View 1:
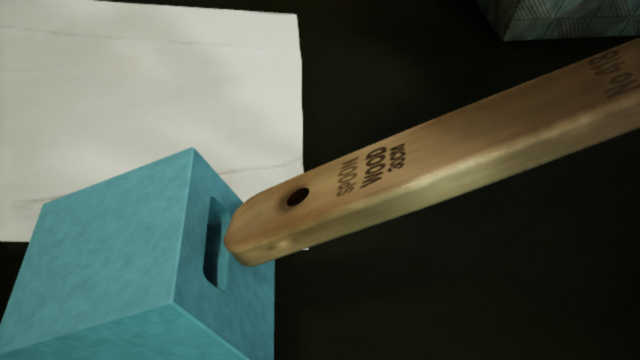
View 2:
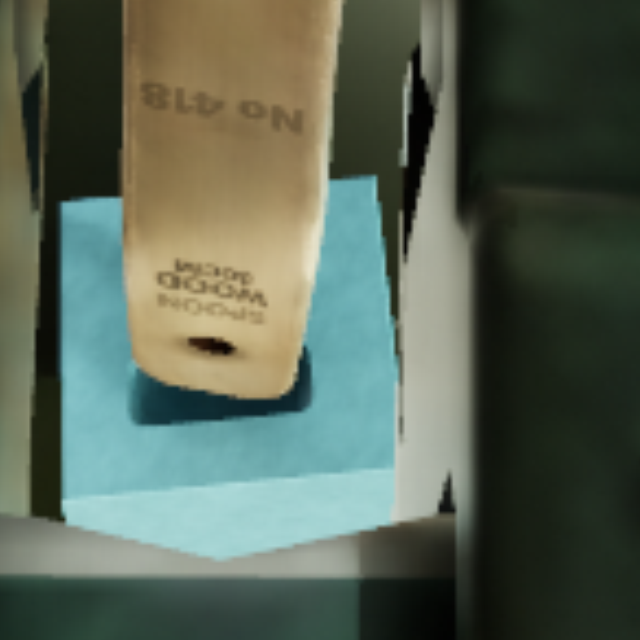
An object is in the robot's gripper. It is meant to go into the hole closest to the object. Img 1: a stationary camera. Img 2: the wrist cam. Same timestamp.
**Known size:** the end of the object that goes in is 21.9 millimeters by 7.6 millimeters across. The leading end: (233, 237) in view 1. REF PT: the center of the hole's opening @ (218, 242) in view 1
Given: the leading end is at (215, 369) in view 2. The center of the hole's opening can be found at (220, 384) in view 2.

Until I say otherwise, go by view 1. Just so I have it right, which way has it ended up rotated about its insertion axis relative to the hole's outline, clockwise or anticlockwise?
Clockwise
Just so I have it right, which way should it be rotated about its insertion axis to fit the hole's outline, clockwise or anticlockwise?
Anticlockwise
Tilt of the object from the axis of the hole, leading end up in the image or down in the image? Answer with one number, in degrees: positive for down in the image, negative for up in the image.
3.1
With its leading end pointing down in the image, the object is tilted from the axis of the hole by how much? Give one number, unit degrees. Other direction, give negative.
3.1
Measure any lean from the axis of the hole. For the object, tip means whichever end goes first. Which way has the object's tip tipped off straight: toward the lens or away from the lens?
Away from the lens, by 7.5°.
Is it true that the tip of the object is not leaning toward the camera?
Yes
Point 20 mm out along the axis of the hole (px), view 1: (290, 219)
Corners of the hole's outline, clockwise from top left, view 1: (210, 193), (231, 215), (225, 296), (201, 275)
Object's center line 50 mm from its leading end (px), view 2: (220, 232)
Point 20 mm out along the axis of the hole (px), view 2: (213, 317)
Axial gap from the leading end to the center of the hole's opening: 4.2 mm
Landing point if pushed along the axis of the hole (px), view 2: (217, 382)
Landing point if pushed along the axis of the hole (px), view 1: (218, 242)
